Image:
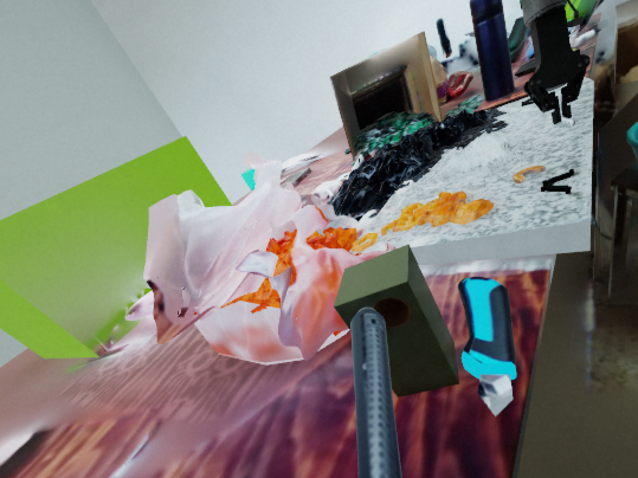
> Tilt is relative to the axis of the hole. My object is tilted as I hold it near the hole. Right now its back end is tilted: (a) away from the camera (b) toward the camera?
b

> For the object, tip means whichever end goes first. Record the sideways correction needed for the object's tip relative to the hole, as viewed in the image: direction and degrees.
Right, 7°

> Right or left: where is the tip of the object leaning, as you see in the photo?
left

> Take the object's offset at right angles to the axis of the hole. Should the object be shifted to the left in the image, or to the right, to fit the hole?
It should be shifted to the right.

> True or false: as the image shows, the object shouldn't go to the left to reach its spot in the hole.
True

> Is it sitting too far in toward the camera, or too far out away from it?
Too far out away from it

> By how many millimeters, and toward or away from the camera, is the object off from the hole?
1.8 mm away from the camera.
